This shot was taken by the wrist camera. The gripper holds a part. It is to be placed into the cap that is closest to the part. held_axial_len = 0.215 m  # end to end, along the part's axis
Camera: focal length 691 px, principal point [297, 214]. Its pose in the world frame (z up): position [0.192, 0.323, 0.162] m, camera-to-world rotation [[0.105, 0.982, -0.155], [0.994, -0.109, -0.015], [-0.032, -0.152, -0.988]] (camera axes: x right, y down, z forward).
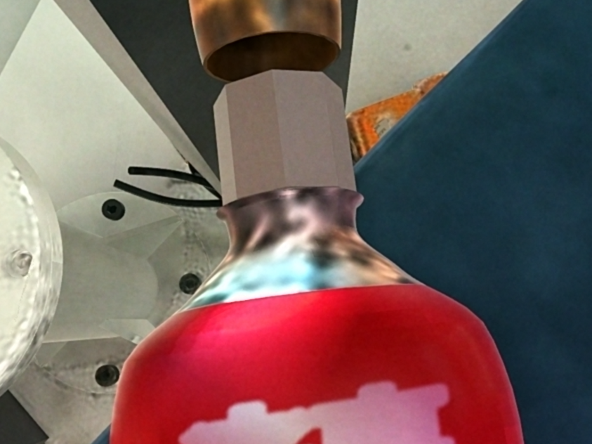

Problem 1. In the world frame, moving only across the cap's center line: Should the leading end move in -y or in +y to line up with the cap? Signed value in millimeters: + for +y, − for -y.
0
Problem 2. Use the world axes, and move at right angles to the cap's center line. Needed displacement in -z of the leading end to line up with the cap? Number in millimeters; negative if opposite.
3
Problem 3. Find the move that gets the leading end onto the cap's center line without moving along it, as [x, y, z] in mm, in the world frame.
[0.0, -0.2, -3.2]
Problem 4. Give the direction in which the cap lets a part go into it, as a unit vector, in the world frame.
[-1.00, -0.01, 0.00]
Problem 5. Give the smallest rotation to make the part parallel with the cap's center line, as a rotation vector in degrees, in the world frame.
[0, 4, 0]
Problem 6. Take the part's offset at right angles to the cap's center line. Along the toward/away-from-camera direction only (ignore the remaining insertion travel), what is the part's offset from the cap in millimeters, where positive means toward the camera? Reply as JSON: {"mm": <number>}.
{"mm": 3}
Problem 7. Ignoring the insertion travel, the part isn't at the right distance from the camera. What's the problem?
It's too close to the camera.
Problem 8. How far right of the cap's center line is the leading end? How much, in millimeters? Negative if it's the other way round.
0
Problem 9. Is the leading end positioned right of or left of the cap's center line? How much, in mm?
0 mm
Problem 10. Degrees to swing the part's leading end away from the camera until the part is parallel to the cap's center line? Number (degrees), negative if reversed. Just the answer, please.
-4
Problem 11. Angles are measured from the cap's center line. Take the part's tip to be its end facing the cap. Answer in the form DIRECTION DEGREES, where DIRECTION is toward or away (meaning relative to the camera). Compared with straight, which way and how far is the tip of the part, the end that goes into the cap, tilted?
away 4
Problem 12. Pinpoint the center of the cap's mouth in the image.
[272, 60]
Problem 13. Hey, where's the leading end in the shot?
[277, 97]
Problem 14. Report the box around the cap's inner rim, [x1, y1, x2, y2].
[207, 31, 336, 83]
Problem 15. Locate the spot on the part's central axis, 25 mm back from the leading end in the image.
[291, 222]
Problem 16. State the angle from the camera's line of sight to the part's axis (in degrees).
67
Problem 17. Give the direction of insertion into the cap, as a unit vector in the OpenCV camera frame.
[-0.12, -0.98, 0.16]
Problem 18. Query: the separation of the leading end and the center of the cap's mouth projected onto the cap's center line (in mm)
9
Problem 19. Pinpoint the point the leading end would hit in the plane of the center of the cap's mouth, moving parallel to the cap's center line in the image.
[272, 53]
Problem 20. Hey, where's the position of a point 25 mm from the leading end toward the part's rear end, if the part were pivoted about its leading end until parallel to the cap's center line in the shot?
[292, 224]
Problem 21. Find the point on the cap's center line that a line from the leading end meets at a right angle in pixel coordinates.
[277, 102]
